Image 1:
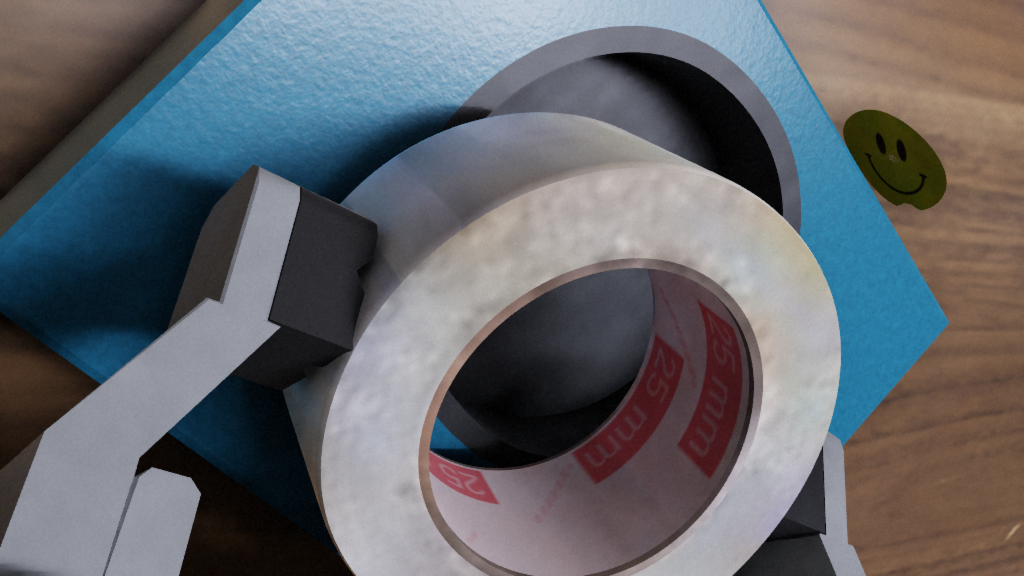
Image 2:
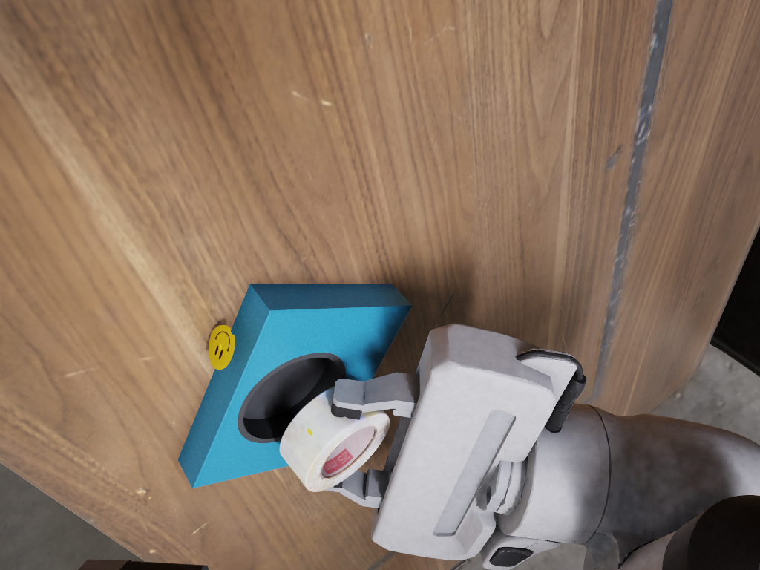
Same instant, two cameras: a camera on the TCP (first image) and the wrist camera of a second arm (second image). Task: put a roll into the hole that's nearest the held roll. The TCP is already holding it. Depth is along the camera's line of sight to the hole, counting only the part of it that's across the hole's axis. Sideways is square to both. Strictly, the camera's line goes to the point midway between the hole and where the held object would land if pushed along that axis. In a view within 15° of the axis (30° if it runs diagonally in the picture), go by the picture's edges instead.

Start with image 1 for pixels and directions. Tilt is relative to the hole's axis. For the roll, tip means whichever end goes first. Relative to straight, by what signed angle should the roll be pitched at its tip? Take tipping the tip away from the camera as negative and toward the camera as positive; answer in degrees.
+2°
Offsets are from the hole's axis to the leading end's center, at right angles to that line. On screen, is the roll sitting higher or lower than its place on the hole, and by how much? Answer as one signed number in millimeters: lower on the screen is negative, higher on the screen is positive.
-17.0 mm
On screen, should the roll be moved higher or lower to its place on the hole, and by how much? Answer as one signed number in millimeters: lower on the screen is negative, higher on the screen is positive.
+17.0 mm
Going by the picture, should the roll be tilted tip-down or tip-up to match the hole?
tip-down
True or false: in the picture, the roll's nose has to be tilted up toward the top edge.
False
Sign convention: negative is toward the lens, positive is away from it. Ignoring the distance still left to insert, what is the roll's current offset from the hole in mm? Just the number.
-16.4
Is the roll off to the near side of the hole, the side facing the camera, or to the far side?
near
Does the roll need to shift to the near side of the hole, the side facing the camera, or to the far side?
far
